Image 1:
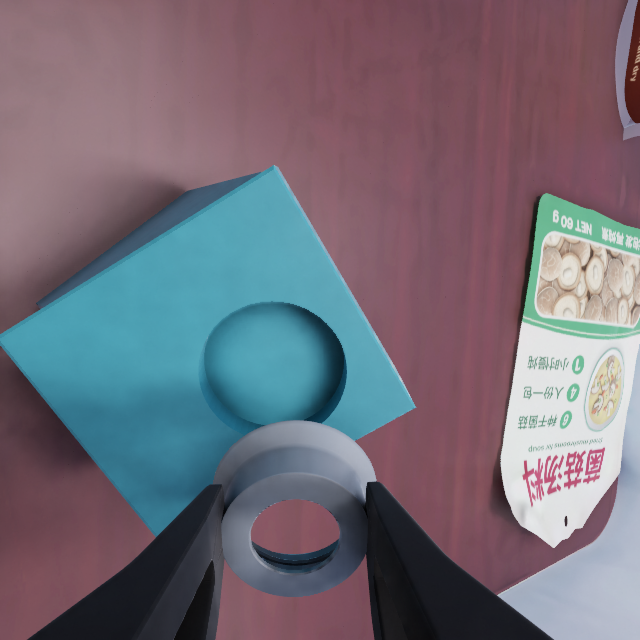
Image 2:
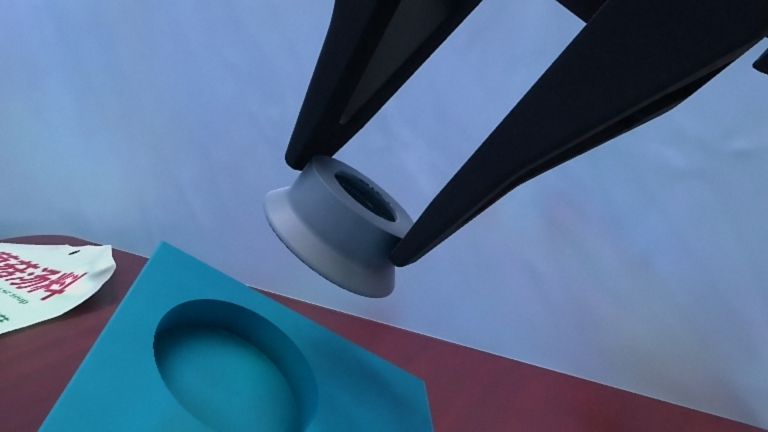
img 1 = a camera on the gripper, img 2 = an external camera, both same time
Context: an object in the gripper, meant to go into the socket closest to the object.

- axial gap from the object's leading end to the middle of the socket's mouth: 28.1 mm

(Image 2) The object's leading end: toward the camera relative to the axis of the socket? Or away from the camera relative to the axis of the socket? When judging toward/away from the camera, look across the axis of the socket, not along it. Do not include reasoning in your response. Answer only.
away

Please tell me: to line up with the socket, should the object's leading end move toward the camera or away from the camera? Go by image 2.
toward
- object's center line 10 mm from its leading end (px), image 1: [295, 521]
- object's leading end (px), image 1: [295, 492]
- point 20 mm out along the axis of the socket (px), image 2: [289, 302]
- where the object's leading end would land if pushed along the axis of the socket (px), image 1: [295, 435]
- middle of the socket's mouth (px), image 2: [242, 364]

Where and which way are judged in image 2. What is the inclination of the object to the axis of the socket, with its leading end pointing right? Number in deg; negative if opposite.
0
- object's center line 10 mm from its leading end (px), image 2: [354, 212]
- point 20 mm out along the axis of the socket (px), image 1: [269, 404]
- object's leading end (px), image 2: [330, 243]
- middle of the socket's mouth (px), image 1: [273, 373]

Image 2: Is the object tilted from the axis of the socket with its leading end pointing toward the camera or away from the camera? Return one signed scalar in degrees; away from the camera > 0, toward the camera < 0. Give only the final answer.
-2
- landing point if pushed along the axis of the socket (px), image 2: [269, 322]

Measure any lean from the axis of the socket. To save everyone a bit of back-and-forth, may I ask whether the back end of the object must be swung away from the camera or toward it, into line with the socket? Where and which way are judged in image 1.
Toward

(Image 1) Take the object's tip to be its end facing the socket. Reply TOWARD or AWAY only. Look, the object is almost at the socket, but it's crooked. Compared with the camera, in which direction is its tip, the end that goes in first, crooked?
TOWARD
